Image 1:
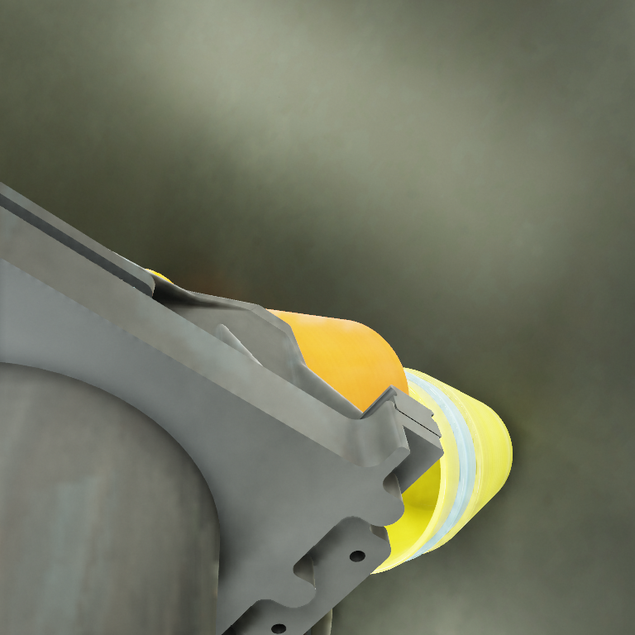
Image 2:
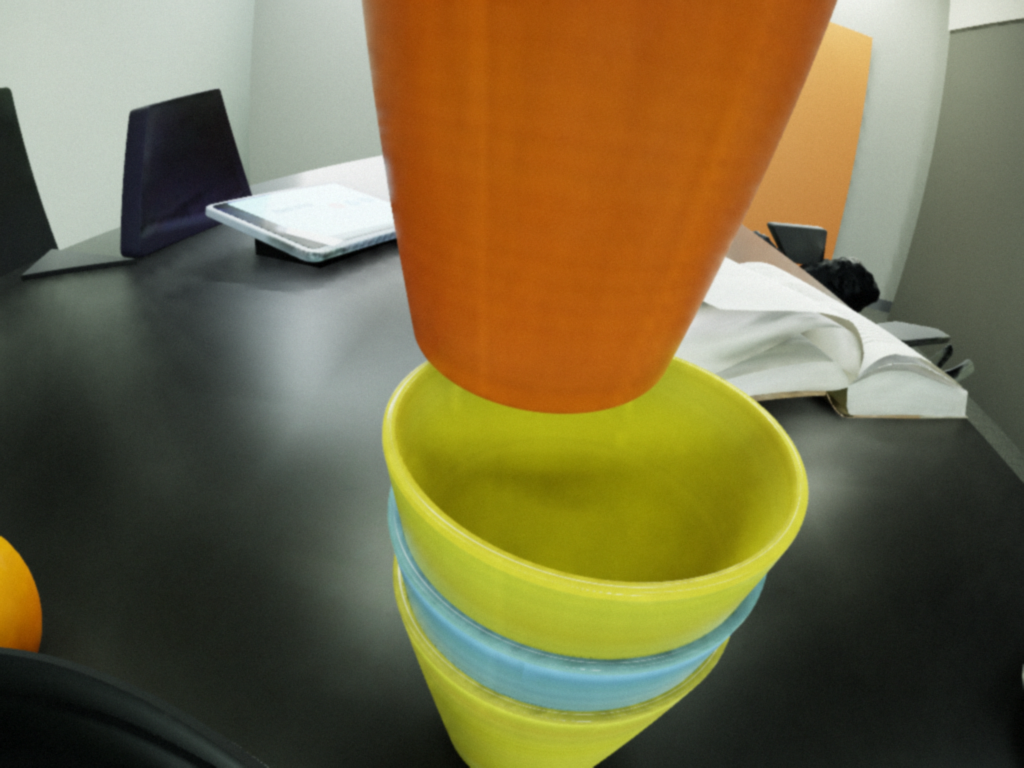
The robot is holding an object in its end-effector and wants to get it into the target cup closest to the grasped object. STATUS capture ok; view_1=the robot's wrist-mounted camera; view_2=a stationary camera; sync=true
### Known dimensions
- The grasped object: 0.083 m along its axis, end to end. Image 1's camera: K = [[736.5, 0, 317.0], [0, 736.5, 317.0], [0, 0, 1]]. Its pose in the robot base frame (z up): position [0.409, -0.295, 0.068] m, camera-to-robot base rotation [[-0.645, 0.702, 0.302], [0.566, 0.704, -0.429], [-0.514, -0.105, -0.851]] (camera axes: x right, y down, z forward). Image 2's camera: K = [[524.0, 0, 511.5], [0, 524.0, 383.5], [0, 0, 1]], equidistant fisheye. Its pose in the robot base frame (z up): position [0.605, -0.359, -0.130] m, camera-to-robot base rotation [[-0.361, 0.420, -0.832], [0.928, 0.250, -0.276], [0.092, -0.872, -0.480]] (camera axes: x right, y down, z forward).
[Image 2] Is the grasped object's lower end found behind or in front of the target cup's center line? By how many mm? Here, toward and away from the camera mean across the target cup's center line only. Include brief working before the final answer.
Image 2: leading end at (543, 330), target cup at (605, 422)
Image 1: leading end at (345, 393), target cup at (348, 467)
Let g be the gap along the axis, d the offset away from image 2's camera, and s the offset to the right in image 2
s ≈ -14.9 mm
In image 2 it looks 16.4 mm out along the axis: 0.85 g + 0.52 d + 0.05 s = 16.4
In image 1 it looks -3.0 mm out along the axis: 0.48 g - 0.64 d - 0.6 s = -3.0
Solving: g = 6.0 mm, d = 23.2 mm
So: 23.2 mm behind

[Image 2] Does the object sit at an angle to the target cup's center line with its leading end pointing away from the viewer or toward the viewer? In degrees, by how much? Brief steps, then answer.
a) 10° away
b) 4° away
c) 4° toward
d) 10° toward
If it were straight, the object would be seen about 67° from end-on
It's seen about 57° from end-on
Its tail end leans 67 - 57 = 10° toward the viewer, so its leading end points away from the viewer
So: a

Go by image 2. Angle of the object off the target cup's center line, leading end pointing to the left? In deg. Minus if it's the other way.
2
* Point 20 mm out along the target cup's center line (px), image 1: (321, 471)
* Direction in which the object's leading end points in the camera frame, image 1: [0.58, -0.07, 0.81]
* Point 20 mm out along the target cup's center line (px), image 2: (626, 319)
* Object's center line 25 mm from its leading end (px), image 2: (559, 223)
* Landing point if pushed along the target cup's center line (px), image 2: (539, 355)
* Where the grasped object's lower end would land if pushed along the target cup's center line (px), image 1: (353, 393)

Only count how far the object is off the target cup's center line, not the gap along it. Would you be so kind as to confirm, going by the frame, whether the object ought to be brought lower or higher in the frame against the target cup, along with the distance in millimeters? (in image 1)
Lower, 27.4 mm

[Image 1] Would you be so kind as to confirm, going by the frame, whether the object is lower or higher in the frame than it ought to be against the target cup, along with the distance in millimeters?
Higher, 27.4 mm

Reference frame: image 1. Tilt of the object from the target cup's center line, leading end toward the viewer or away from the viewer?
Toward

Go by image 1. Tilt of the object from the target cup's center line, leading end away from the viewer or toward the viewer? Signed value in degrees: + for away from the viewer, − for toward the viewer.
-5
